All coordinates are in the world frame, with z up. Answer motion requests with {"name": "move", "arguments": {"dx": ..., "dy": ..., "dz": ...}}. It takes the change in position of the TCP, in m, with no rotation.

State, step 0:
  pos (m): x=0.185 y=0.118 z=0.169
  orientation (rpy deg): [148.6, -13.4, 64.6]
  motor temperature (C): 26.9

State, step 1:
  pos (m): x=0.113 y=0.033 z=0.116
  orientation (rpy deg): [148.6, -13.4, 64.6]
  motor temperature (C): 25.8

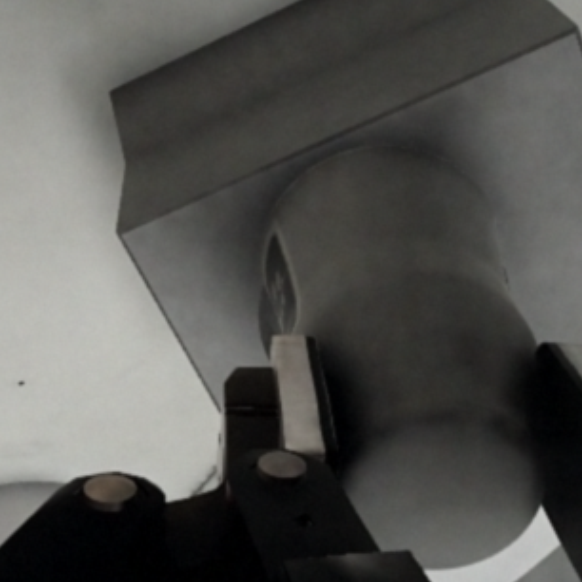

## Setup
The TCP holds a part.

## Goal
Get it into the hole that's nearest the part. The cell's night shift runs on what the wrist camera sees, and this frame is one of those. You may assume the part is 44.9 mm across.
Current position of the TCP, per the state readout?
x=0.113 y=0.033 z=0.116
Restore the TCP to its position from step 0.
{"name": "move", "arguments": {"dx": 0.072, "dy": 0.085, "dz": 0.053}}
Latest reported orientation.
[148.6, -13.4, 64.6]
